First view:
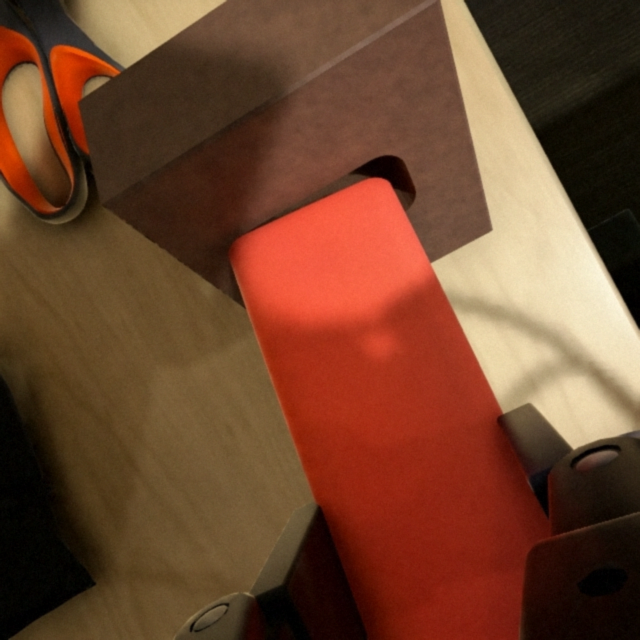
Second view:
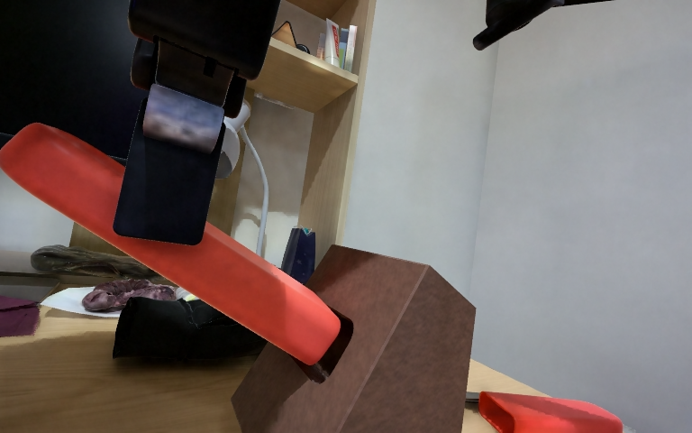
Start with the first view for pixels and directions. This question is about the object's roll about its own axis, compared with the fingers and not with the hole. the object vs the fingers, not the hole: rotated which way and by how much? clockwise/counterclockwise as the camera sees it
clockwise, 6°
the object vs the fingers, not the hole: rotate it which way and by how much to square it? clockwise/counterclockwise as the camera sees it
counterclockwise, 6°
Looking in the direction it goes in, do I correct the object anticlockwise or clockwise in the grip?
anticlockwise
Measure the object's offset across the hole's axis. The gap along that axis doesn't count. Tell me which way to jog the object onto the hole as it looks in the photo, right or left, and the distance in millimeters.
Right, 3.1 millimeters
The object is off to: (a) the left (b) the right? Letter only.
a
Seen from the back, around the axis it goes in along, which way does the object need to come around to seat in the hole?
Counterclockwise
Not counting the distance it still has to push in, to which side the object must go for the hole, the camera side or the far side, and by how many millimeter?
To the far side, 2.3 mm.
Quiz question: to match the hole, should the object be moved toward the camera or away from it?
Away from it
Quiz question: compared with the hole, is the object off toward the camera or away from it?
Toward it
